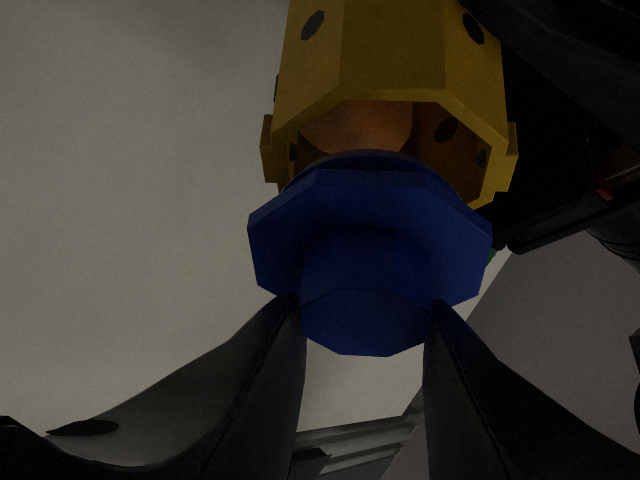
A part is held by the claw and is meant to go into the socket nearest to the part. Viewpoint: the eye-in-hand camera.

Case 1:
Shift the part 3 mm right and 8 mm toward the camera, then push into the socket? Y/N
No. Tilt the part's tail end 4 degrees away from the camera, pivoting on its leading end. Then make that move, and slide it straight in.
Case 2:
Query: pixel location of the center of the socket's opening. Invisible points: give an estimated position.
(385, 169)
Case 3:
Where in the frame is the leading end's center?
(370, 206)
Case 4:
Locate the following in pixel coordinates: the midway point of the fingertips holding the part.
(364, 281)
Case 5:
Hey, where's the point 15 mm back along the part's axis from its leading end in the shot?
(367, 264)
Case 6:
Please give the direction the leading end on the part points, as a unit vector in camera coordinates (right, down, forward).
[0.08, -0.79, 0.60]
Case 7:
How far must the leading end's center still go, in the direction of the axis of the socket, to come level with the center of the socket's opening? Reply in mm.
4 mm
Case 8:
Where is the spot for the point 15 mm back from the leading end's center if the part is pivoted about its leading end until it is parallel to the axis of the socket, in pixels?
(367, 267)
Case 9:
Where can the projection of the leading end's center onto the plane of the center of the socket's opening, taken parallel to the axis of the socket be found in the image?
(370, 191)
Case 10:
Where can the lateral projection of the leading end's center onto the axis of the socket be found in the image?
(385, 184)
